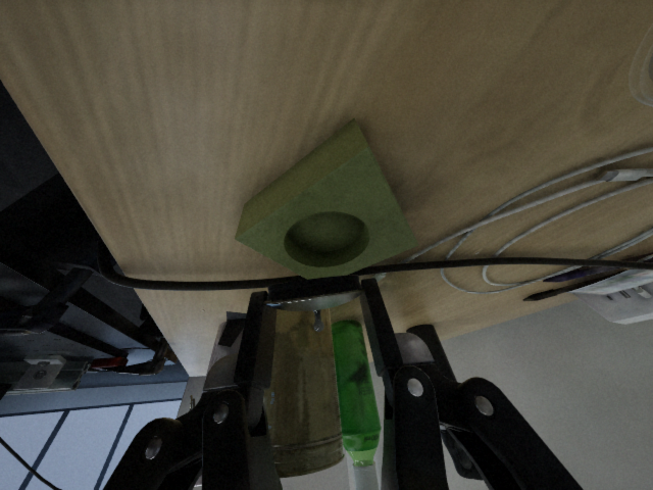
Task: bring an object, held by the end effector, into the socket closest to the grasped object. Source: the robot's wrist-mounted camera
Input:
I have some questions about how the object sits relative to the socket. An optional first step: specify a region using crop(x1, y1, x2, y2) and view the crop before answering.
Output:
crop(200, 160, 400, 360)
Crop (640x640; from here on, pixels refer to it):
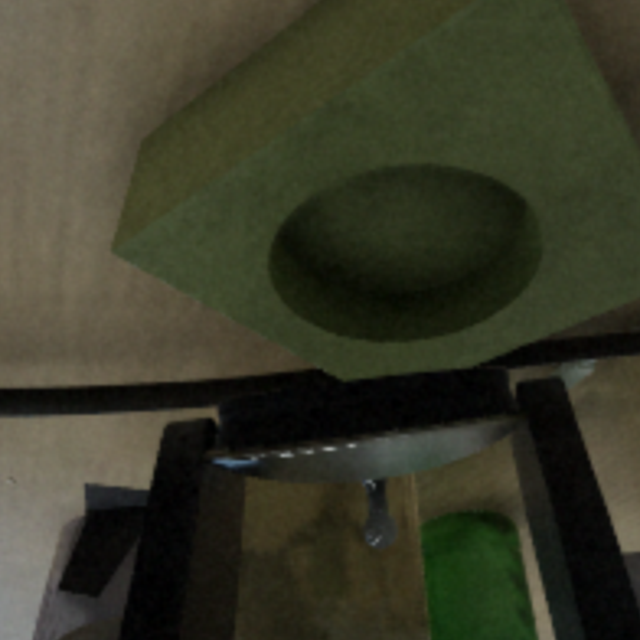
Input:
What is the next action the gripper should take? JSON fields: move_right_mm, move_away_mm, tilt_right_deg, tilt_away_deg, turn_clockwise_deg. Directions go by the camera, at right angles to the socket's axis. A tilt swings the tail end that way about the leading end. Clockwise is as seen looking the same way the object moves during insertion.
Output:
{"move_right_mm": 9.4, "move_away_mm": 7.2, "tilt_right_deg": -2, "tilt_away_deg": -26, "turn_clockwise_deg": 0}
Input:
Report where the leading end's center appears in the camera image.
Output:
(365, 386)
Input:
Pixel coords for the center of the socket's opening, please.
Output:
(407, 268)
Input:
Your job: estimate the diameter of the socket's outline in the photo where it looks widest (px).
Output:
276
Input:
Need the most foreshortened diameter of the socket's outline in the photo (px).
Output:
176
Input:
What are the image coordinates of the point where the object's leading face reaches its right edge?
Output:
(505, 368)
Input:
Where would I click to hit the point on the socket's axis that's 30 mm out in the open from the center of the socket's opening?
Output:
(424, 404)
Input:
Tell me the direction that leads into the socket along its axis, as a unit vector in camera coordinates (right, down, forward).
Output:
[-0.09, -0.78, 0.63]
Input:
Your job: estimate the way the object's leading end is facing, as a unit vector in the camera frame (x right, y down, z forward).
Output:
[-0.12, -0.97, 0.22]
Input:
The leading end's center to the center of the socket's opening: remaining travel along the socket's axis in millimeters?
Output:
29.4 mm
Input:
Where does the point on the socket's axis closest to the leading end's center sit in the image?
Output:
(423, 401)
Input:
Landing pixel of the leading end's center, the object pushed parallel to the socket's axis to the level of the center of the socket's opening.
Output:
(357, 249)
